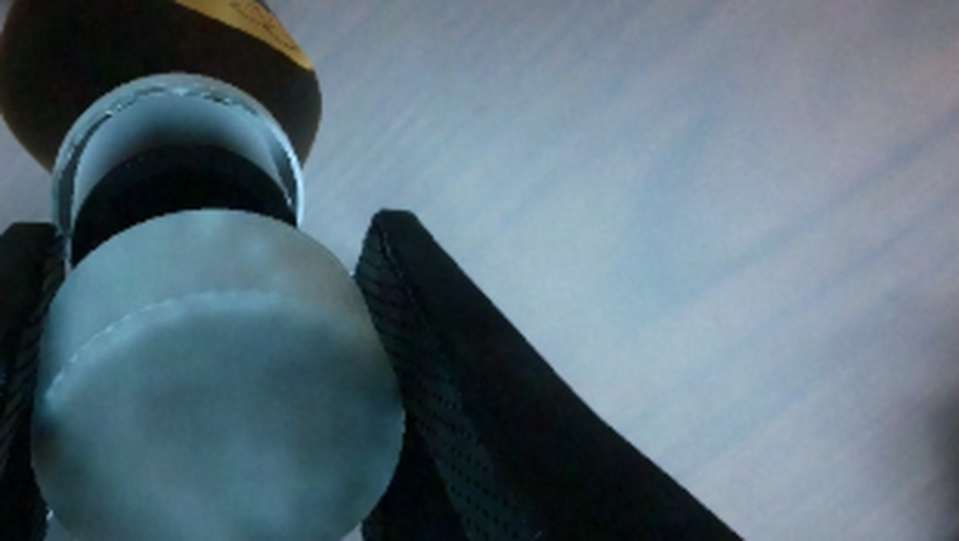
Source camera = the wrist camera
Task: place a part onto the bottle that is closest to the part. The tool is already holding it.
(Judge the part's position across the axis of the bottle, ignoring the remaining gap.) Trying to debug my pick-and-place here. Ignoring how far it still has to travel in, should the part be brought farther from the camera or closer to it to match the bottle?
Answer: Closer
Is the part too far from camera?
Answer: Yes
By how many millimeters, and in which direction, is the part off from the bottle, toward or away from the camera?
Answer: 2.4 mm away from the camera
